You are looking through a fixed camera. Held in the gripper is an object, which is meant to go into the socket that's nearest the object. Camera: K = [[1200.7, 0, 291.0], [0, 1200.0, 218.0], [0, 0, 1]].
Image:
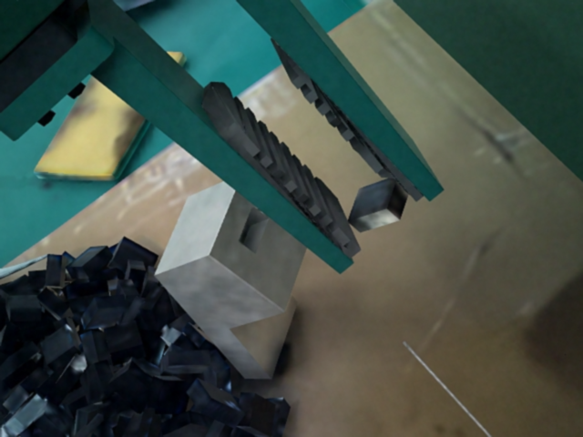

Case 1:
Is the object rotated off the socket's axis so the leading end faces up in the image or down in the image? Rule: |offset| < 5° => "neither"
neither
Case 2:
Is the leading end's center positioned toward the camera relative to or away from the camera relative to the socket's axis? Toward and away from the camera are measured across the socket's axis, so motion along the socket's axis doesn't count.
Away
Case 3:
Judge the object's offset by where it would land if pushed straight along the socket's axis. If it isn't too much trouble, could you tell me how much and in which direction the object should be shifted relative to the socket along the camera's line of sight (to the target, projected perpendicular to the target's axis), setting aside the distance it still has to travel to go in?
2.1 mm toward the camera
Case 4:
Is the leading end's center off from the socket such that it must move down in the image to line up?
No
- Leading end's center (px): [359, 210]
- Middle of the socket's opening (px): [254, 229]
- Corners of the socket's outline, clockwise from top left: [252, 205], [269, 218], [255, 254], [238, 241]
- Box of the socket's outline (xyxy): [238, 205, 269, 254]
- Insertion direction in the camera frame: [-0.65, 0.25, 0.72]
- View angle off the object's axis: 47°
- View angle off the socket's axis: 42°
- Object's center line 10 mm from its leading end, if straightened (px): [389, 199]
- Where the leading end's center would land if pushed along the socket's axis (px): [265, 244]
